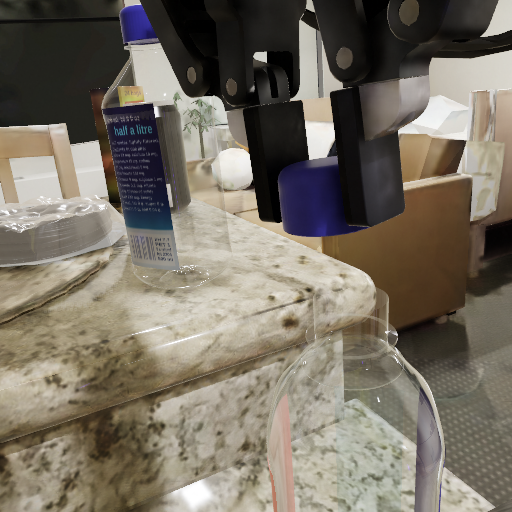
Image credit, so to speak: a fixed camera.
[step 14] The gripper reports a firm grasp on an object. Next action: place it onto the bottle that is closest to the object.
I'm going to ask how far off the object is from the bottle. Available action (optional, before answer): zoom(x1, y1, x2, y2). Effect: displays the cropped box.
zoom(180, 100, 430, 350)
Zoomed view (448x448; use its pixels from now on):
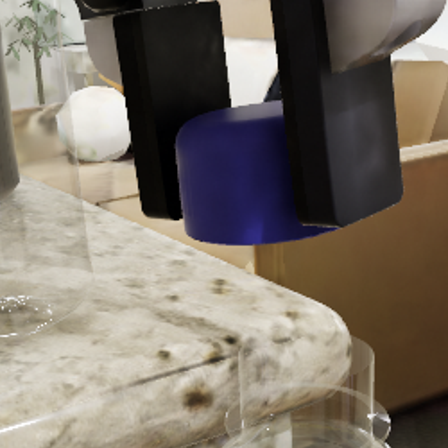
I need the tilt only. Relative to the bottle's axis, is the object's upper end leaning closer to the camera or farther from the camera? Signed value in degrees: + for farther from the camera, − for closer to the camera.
1
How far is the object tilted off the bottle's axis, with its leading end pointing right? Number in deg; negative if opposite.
4
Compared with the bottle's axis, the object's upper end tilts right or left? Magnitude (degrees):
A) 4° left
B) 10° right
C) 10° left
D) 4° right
A
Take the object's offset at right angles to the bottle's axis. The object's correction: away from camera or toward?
Away from the camera.
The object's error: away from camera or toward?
Toward the camera.
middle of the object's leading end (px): (270, 221)
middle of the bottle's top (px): (305, 353)
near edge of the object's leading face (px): (269, 244)
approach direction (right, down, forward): [0.08, 0.95, 0.32]
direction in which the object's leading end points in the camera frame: [0.14, 0.95, 0.29]
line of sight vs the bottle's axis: 66°
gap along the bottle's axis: 26.9 mm
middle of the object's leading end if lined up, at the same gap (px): (302, 217)
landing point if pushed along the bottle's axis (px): (275, 358)
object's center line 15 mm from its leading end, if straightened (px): (268, 138)
